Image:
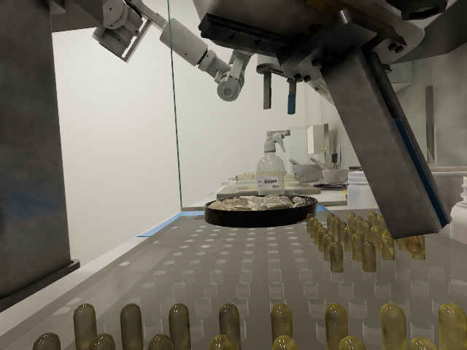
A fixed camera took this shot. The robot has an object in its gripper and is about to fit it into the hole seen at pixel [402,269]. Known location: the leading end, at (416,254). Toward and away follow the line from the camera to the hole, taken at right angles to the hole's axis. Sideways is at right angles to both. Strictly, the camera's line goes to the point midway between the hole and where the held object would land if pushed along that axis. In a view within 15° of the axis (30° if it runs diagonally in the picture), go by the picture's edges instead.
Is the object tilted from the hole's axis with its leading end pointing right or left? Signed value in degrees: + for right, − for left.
14
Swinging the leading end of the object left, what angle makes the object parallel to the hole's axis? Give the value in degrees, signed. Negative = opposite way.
14
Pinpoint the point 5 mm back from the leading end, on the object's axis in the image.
(412,243)
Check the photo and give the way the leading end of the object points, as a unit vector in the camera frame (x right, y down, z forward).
[0.23, 0.96, -0.14]
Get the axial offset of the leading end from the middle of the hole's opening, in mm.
8 mm
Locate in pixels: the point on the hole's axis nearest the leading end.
(401,252)
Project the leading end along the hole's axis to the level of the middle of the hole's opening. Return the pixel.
(416,271)
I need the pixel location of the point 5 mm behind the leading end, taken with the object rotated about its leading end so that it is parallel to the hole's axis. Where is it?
(415,243)
